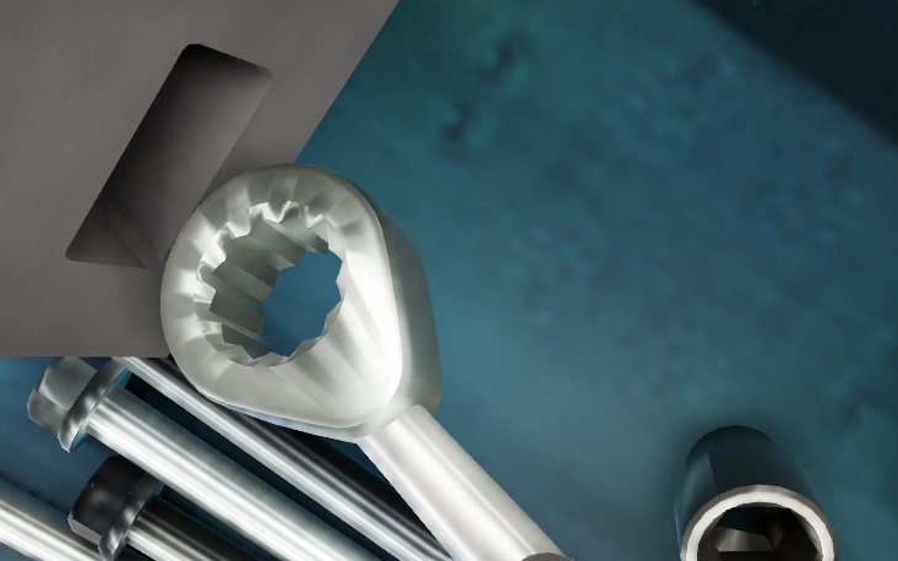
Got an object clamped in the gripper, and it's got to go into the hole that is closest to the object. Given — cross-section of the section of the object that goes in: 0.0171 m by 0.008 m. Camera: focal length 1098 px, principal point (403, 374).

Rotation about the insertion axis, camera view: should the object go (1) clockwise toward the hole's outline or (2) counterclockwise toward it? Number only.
2

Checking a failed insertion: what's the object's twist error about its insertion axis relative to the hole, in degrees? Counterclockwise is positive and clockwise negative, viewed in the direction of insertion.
-16°
